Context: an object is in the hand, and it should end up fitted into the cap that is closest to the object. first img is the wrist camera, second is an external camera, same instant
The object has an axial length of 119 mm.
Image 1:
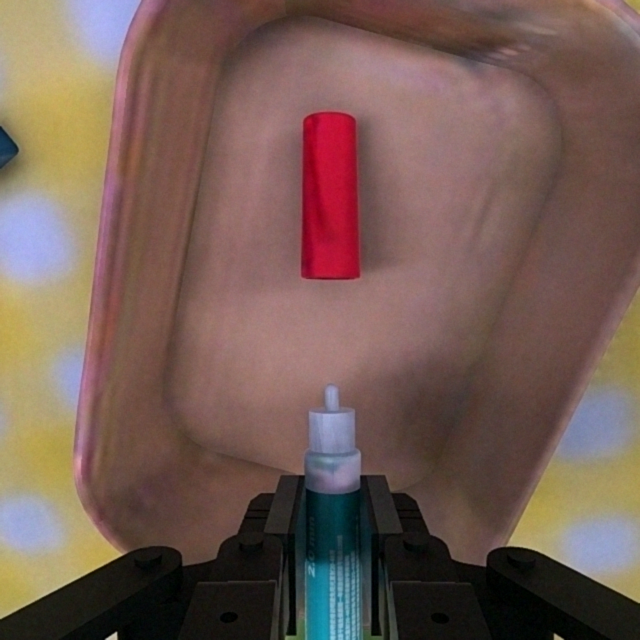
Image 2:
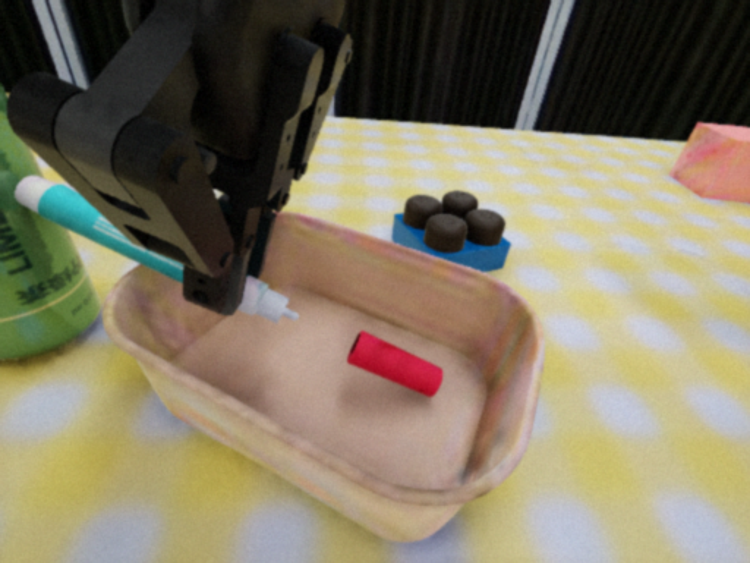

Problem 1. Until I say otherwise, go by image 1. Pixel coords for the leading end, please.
x=331, y=383
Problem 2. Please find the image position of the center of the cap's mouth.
x=330, y=278
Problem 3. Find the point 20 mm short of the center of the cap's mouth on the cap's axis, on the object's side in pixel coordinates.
x=330, y=352
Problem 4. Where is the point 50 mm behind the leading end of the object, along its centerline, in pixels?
x=333, y=569
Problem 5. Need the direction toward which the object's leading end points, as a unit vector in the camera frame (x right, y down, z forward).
[-0.01, -1.00, 0.01]
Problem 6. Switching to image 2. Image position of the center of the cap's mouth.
x=354, y=346
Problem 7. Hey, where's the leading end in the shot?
x=298, y=318
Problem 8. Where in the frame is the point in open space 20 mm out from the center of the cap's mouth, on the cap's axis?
x=314, y=328
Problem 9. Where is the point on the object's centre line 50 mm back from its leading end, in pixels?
x=192, y=267
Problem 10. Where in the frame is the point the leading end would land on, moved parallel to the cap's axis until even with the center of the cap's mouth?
x=355, y=344
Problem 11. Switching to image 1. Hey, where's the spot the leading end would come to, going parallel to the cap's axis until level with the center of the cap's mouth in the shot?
x=331, y=277
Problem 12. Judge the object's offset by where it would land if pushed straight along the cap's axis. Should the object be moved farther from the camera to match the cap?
Yes
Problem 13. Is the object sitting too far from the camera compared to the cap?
No
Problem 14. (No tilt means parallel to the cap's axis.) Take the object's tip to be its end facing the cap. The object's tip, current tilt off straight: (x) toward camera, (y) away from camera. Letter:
y
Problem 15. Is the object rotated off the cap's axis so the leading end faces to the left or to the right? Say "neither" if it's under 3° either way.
neither
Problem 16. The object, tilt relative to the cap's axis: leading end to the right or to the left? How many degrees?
0°
